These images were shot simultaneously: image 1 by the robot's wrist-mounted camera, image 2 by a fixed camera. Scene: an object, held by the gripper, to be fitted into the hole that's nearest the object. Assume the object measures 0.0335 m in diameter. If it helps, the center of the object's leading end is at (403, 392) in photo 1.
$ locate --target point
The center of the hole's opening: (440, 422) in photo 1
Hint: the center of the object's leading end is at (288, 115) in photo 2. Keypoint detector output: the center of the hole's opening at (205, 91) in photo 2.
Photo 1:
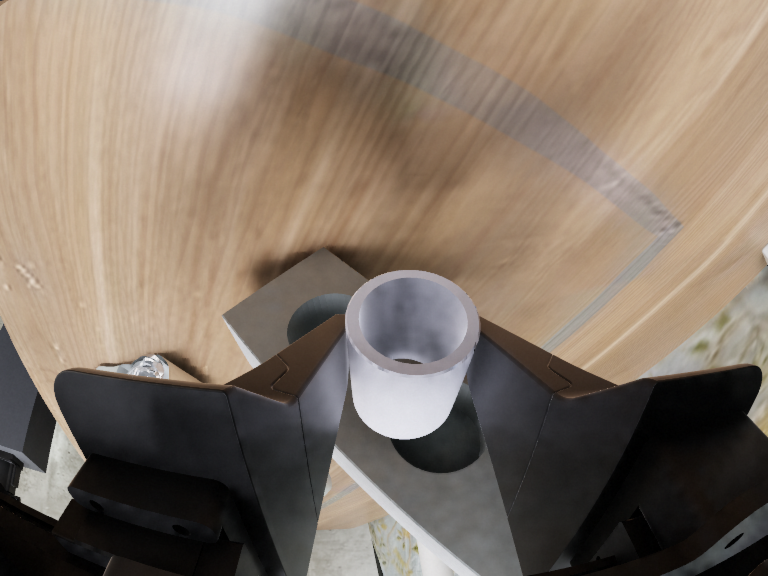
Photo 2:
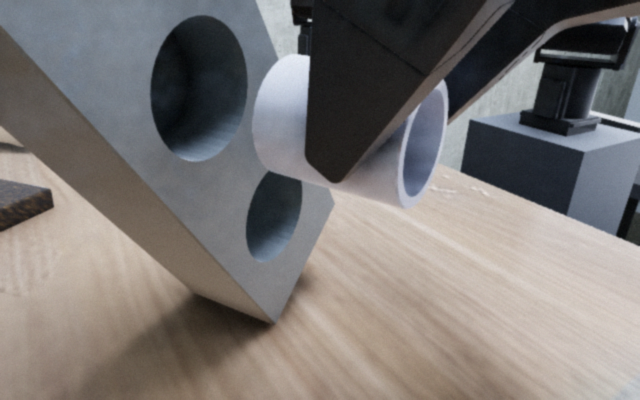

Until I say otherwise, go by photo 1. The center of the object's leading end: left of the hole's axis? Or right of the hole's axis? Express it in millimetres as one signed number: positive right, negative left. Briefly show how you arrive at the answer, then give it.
Leading end at (403, 392), hole at (440, 422)
Gap along the axis ≈ 18.9 mm
Pushed straight in, it lands at (402, 414)
Its miss has a component of 38.6 px left
Scale that way ≈ 2.69 px/mm
Offset = 38.6 / 2.69 = 14.3 mm
Answer: -14.3

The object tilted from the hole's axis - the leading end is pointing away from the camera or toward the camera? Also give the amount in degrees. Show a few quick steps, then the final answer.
Leading end at (403, 392)
30 mm back along its center line: (410, 341)
If it were straight, that would be at (404, 343)
The difference has a component of 2.4 px away from the camera
At about 3.15 px/mm, that's 2.4 / 3.15 = 0.8 mm
Its back end leans asin(0.8 / 30) = 2° that way, so its leading end points toward the camera
Answer: toward, 2°

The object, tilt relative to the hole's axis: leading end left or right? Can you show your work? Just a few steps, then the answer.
Leading end at (403, 392)
30 mm back along its center line: (410, 341)
If it were straight, that would be at (404, 343)
The difference has a component of 5.8 px right
At about 3.75 px/mm, that's 5.8 / 3.75 = 1.5 mm
Its back end leans asin(1.5 / 30) = 3° that way, so its leading end points left
Answer: left

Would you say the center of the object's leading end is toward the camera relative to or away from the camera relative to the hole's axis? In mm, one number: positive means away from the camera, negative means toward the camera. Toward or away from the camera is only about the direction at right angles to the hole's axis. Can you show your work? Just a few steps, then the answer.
Photo 1: leading end at (403, 392), hole at (440, 422)
Photo 2: leading end at (288, 115), hole at (205, 91)
Let g be the gap along the axis, d the offset away from photo 1's camera, and s the offset to the right in photo 1
s ≈ -14.3 mm
In photo 1 it looks 6.8 mm out along the axis: 0.37 g + 0.92 d + 0.12 s = 6.8
In photo 2 it looks 23.6 mm out along the axis: 0.76 g - 0.05 d - 0.65 s = 23.6
Solving: g = 18.9 mm, d = 1.6 mm
Answer: 1.6
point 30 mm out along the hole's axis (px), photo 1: (449, 387)
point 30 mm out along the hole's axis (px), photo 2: (299, 107)
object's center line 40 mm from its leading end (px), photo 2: (422, 143)
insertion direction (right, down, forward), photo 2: [-0.88, -0.23, 0.42]
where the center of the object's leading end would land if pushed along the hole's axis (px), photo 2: (235, 105)
